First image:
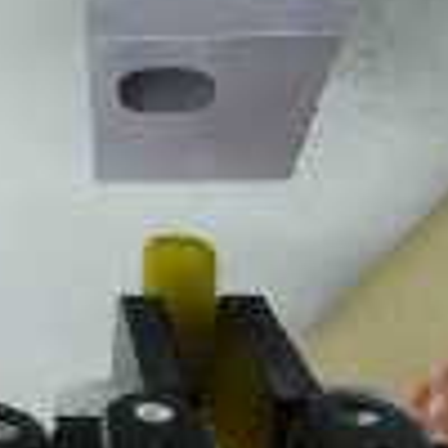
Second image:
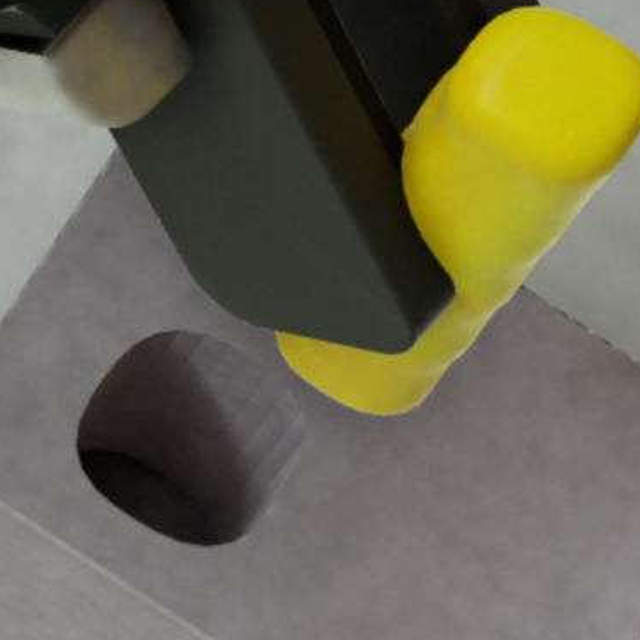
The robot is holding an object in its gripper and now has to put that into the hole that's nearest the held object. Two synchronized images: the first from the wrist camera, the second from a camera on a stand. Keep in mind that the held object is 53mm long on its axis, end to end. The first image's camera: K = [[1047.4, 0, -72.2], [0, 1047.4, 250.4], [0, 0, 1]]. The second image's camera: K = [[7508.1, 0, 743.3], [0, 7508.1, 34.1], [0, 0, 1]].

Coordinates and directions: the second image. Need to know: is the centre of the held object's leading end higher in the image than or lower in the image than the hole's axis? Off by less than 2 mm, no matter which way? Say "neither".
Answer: neither
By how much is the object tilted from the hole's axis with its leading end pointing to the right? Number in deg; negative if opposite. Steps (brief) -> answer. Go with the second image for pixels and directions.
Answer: Leading end at (361, 340)
50 mm back along its center line: (552, 93)
If it were straight, that would be at (558, 82)
The difference has a component of 6.0 px to the left
At about 14.41 px/mm, that's 6.0 / 14.41 = 0.4 mm
Its rear end leans asin(0.4 / 50) = 0° that way
So: 0
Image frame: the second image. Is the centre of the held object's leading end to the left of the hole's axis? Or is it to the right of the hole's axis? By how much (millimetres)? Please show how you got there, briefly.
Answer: Leading end at (361, 340), hole at (193, 438)
Gap along the axis ≈ 25.9 mm
Pushed straight in, it lands at (271, 458)
Its miss has a component of 78.8 px to the right
Scale that way ≈ 12.89 px/mm
Offset = 78.8 / 12.89 = 6.1 mm
So: Right, 6.1 mm
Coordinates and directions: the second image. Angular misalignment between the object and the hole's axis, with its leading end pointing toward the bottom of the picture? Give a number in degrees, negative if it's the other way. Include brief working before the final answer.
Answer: Leading end at (361, 340)
50 mm back along its center line: (552, 93)
If it were straight, that would be at (558, 82)
The difference has a component of 12.4 px toward the bottom of the picture
At about 13.71 px/mm, that's 12.4 / 13.71 = 0.9 mm
Its rear end leans asin(0.9 / 50) = 1° that way, so its leading end points toward the top of the picture
So: -1
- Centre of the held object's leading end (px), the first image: (179, 243)
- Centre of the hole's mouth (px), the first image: (165, 92)
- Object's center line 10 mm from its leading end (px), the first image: (179, 299)
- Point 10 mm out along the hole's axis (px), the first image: (166, 143)
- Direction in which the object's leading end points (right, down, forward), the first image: [0.09, -0.93, 0.35]
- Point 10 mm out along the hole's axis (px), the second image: (225, 393)
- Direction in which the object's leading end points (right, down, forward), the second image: [-0.30, 0.37, 0.88]
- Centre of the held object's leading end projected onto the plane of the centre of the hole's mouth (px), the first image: (176, 107)
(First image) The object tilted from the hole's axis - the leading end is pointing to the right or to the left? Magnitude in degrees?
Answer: Right, 1°
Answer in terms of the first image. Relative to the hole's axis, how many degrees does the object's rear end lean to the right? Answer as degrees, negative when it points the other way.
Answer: -1
